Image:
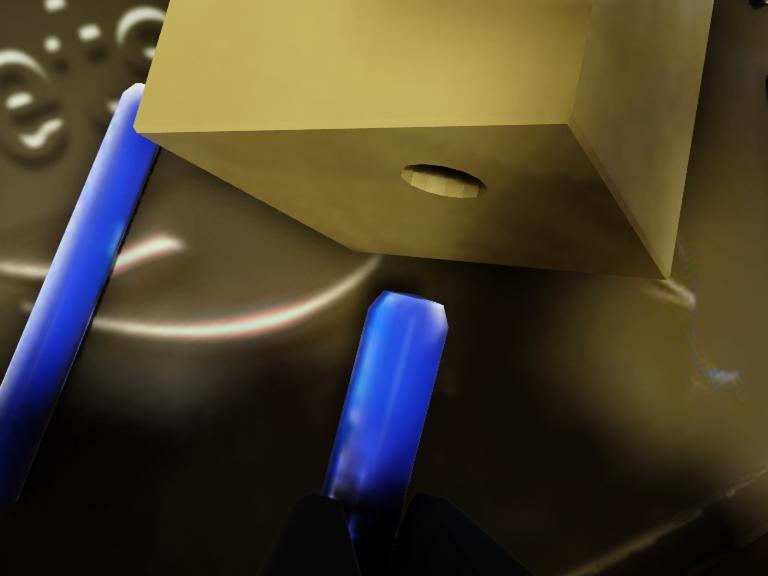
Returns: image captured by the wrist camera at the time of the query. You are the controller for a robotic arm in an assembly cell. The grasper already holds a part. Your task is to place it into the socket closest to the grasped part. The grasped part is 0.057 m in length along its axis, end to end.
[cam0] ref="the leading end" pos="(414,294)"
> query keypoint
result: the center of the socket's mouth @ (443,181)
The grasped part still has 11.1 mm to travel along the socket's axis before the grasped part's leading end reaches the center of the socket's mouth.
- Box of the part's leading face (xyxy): [377, 285, 451, 303]
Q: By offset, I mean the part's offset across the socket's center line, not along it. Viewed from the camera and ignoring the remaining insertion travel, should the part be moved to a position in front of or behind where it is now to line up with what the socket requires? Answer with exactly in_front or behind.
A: behind
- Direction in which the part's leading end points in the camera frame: [0.24, -0.97, 0.00]
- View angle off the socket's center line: 72 deg
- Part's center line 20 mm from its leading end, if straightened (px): (361,537)
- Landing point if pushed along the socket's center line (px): (441,170)
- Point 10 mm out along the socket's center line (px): (420,288)
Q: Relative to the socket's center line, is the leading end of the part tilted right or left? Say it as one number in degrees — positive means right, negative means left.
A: +2
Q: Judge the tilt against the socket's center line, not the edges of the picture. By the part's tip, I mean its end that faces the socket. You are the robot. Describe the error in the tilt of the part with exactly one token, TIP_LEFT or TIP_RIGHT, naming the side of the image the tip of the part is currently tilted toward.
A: TIP_RIGHT
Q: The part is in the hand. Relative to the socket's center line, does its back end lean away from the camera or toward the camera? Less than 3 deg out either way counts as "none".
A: Away
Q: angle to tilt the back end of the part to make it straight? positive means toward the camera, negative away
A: +9°
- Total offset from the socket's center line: 3 mm
